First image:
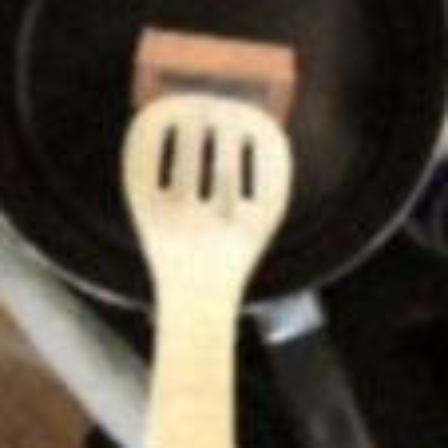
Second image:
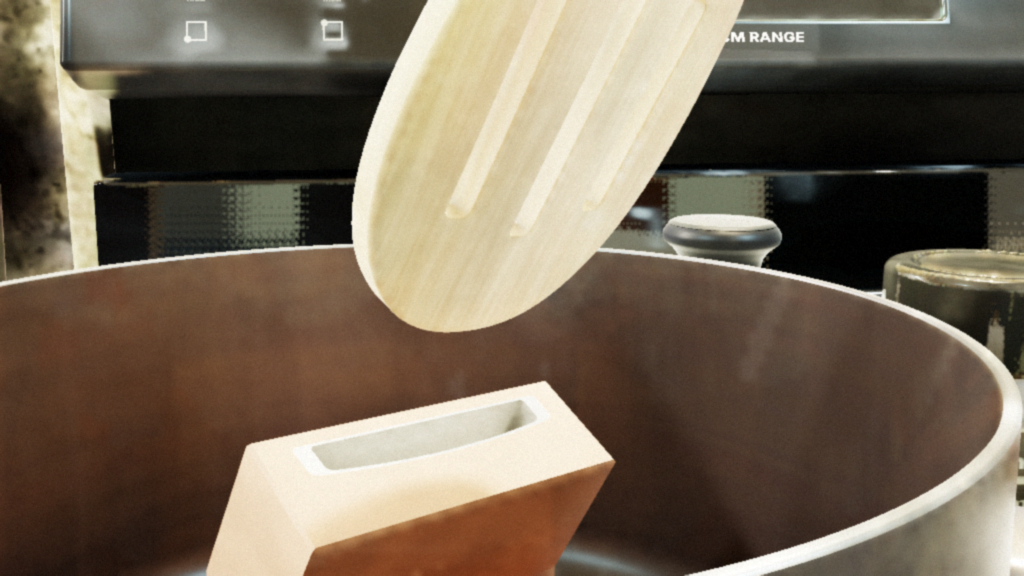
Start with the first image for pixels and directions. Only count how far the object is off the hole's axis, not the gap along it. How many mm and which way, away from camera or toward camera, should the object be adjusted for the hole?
4.7 mm away from the camera.
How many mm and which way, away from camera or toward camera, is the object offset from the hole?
4.7 mm toward the camera.
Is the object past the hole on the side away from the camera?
No
